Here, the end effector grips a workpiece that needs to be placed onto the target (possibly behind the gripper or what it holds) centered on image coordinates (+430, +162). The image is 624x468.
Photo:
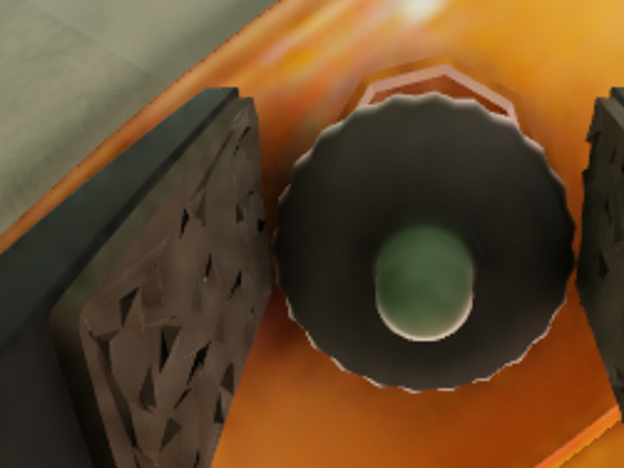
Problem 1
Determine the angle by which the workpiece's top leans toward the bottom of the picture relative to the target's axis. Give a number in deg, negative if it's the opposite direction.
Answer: +16
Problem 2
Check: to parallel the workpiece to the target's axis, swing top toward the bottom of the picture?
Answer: No
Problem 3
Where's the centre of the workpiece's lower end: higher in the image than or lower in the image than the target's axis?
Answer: Lower
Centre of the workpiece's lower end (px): (424, 235)
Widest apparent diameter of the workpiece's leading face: 285 px
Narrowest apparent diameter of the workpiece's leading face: 274 px
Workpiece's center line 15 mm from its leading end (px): (424, 273)
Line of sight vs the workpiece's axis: 15°
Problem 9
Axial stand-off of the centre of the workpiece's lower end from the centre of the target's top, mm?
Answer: Unclear when looking along the axis: roughly 0 to 11 mm. A side view would settle it.
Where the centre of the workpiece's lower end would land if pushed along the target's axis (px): (425, 235)
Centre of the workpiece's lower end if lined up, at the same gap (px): (430, 156)
